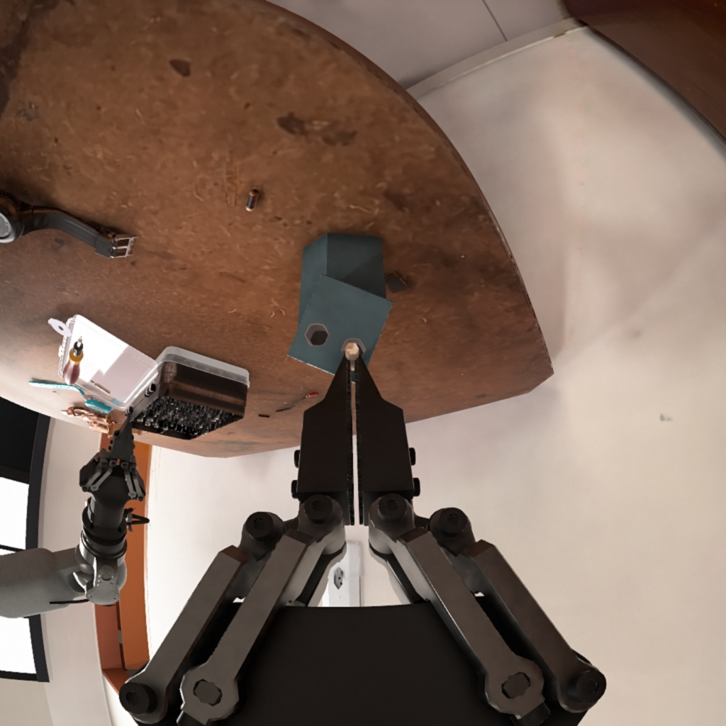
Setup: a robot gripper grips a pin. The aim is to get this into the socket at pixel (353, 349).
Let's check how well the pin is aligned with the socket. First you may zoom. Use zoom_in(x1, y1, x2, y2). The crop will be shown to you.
zoom_in(290, 330, 400, 440)
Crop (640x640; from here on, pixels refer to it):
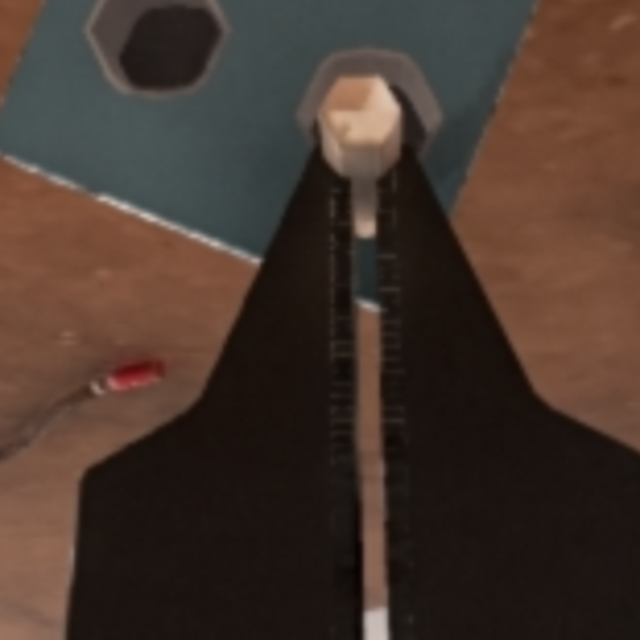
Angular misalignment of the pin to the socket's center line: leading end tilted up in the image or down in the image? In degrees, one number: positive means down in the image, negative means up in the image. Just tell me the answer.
+10
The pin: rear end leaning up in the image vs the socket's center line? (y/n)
yes
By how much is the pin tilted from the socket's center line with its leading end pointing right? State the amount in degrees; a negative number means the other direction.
+1
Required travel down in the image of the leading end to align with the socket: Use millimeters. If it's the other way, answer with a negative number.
-7.7
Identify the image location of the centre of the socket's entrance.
(369,115)
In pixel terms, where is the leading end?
(366,220)
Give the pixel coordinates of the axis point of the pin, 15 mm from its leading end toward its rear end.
(363,169)
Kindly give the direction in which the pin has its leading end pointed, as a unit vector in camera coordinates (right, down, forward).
[-0.02, 0.22, 0.97]
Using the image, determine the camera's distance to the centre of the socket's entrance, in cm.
15.2 cm
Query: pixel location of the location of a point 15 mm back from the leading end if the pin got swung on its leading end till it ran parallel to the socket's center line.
(366,209)
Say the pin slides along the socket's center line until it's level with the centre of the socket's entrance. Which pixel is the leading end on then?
(365,223)
